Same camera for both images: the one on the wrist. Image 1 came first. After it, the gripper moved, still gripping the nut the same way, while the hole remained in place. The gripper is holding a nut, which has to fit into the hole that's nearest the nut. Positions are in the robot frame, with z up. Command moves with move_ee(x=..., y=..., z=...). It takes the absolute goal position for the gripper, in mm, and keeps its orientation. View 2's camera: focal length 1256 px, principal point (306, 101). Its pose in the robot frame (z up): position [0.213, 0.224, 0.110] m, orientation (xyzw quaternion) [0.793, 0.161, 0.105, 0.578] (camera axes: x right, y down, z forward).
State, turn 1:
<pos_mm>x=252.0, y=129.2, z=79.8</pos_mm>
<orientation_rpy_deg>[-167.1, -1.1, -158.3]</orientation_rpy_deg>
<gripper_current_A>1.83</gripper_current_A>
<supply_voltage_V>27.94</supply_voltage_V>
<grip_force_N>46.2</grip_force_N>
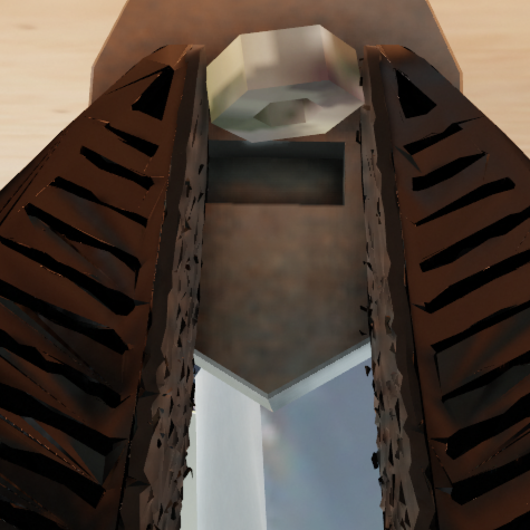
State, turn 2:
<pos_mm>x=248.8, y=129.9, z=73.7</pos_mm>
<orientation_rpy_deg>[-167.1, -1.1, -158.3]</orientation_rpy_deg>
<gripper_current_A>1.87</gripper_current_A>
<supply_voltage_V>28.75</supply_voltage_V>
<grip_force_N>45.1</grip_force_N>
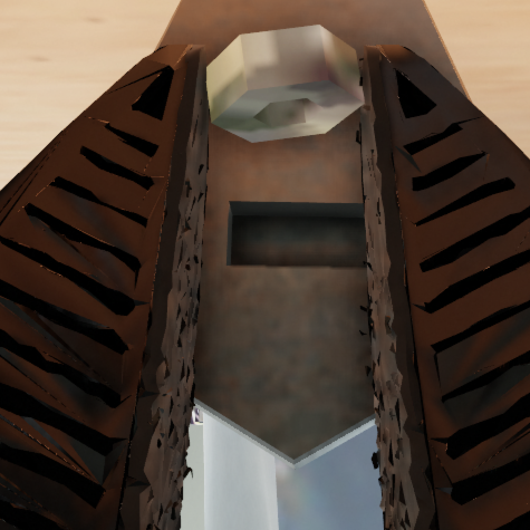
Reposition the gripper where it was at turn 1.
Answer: move_ee(x=252.0, y=129.2, z=79.8)
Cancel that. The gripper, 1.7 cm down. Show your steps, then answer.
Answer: Now at x=248.8, y=129.9, z=73.7
Move by x=0.0, y=0.0, z=-17.0
x: 248.8 + 0.0 = 248.8
y: 129.9 + 0.0 = 129.9
z: 73.7 - 17.0 = 56.7
Final answer: move_ee(x=248.8, y=129.9, z=56.7)
